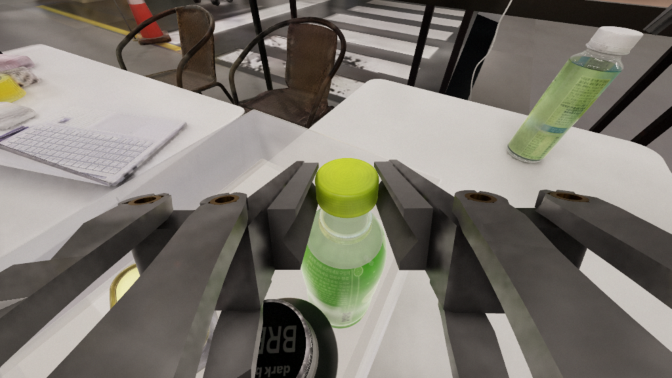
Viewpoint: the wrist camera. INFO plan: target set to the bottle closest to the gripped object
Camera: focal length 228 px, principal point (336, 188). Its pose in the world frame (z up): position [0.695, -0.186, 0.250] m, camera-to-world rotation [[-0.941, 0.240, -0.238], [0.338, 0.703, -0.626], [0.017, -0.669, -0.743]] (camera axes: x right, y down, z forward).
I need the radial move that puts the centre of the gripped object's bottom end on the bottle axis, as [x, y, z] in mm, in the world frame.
[-1.4, -2.3, 0.0]
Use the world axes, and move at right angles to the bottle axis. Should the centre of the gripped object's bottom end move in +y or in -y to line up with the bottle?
-y
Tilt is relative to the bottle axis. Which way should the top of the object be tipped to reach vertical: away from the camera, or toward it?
toward
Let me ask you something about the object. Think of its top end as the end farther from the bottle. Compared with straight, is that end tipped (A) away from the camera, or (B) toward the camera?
A
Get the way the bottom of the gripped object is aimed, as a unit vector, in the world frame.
[-0.02, 0.12, -0.99]
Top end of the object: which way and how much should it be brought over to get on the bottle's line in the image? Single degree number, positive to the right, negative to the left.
4°
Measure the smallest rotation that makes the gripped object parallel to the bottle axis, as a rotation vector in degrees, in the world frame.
[-7, -1, 0]
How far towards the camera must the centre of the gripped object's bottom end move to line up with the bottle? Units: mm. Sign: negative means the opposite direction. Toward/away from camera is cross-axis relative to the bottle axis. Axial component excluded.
-3
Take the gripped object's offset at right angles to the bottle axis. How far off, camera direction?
3 mm too close to the camera.
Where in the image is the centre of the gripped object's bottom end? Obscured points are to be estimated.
(346, 194)
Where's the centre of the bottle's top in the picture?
(346, 202)
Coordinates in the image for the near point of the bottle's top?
(345, 222)
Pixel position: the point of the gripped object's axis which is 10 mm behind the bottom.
(346, 179)
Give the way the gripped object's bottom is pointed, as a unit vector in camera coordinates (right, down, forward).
[0.04, 0.74, 0.67]
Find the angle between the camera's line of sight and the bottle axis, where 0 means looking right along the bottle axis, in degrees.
39
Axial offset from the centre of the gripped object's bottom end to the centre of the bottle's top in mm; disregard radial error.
9 mm
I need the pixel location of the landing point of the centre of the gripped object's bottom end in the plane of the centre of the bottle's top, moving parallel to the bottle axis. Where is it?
(345, 206)
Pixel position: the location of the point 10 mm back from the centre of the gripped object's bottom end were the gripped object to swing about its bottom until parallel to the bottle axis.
(348, 181)
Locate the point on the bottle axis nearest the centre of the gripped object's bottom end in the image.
(347, 190)
